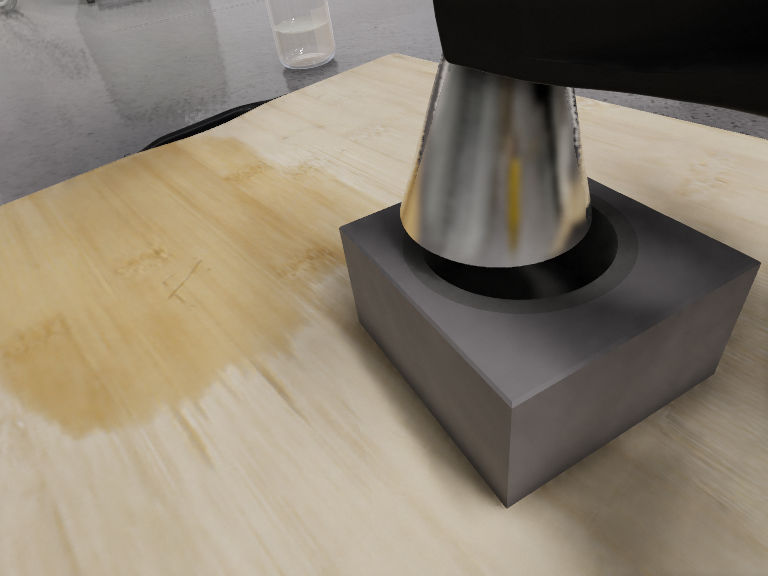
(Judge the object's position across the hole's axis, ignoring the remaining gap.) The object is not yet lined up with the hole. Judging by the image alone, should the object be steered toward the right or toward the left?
Toward the right
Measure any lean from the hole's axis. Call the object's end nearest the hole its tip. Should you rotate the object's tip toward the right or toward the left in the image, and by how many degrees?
Toward the right, 3°
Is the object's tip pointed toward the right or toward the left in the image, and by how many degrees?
Toward the left, 3°
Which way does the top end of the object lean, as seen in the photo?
Right
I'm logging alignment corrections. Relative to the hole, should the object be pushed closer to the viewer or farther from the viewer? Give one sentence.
It should be pushed closer to the viewer.
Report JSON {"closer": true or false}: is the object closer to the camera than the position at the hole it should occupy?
{"closer": false}
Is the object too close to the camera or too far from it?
Too far
